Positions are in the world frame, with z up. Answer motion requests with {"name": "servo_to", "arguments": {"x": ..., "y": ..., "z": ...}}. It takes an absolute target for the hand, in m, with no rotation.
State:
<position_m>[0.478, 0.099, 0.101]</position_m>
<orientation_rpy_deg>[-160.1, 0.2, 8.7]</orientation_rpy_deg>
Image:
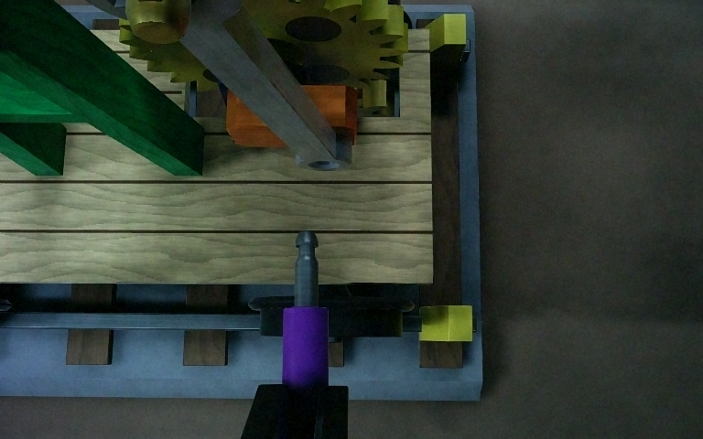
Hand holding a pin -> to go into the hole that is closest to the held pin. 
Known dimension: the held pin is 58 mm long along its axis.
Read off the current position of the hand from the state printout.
[0.478, 0.099, 0.101]
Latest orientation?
[-160.1, 0.2, 8.7]
